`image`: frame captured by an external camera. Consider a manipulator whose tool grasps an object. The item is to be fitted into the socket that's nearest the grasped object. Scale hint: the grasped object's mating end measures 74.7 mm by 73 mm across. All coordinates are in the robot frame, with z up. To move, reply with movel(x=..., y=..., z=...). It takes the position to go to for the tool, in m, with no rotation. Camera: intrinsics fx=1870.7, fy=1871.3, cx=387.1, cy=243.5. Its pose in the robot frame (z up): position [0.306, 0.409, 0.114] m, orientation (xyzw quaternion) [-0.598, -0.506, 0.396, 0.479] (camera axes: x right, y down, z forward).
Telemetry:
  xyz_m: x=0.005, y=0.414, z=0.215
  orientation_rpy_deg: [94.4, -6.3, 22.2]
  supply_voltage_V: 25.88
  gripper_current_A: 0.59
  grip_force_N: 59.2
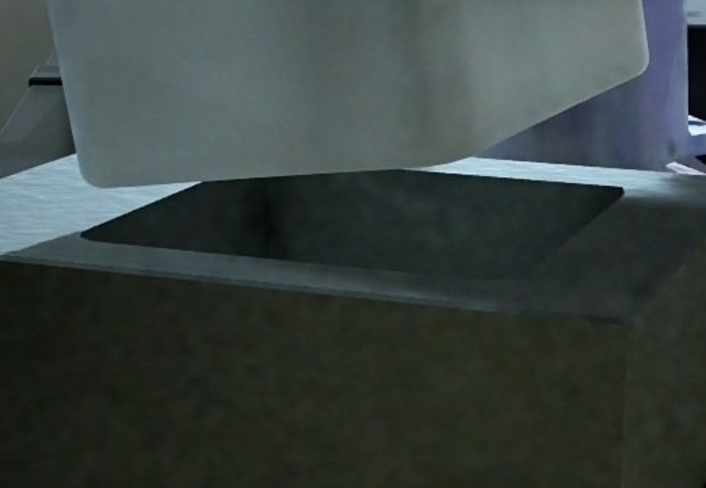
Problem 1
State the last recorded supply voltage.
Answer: 25.88 V
